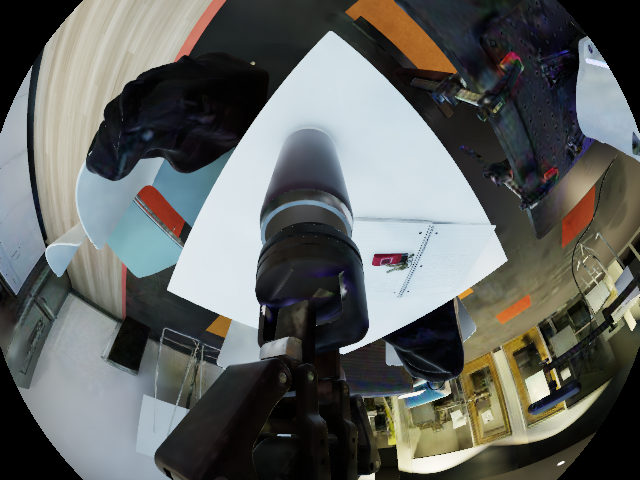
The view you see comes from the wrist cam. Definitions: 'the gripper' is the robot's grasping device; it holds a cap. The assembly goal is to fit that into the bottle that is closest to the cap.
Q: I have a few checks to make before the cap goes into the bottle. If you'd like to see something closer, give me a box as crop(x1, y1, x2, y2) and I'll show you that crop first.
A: crop(210, 150, 390, 330)
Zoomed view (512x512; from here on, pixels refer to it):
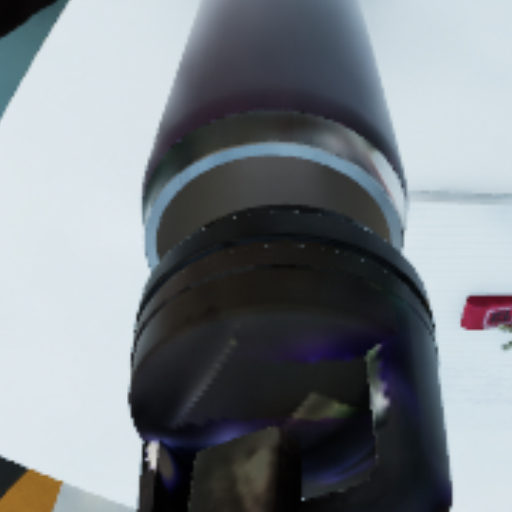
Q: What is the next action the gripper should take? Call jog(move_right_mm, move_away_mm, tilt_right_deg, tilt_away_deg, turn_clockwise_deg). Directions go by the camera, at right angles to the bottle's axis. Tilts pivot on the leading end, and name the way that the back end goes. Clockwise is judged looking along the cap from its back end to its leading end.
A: jog(-3.4, -0.4, 0, 3, 0)
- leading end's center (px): [284, 310]
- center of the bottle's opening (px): [273, 253]
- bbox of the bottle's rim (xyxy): [156, 154, 390, 332]
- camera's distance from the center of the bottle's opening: 19.5 cm
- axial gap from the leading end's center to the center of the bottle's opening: 23 mm
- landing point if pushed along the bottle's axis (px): [284, 254]
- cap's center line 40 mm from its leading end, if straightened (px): [285, 435]
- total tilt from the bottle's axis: 3°
